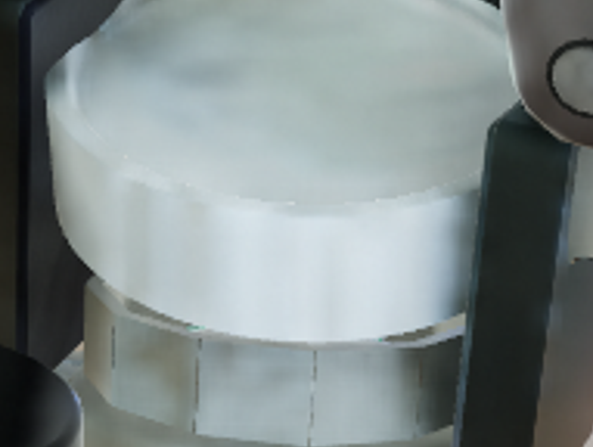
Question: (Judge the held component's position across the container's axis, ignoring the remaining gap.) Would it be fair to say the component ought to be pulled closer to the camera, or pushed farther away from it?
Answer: pushed
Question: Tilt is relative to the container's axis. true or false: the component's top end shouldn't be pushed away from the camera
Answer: false
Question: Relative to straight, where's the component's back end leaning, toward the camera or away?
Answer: It's leaning toward the camera.
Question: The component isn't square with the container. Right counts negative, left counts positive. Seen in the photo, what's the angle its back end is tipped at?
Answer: 2°
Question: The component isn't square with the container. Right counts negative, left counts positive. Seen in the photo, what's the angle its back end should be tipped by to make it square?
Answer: -2°
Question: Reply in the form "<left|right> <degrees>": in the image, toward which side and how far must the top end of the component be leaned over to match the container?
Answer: right 2
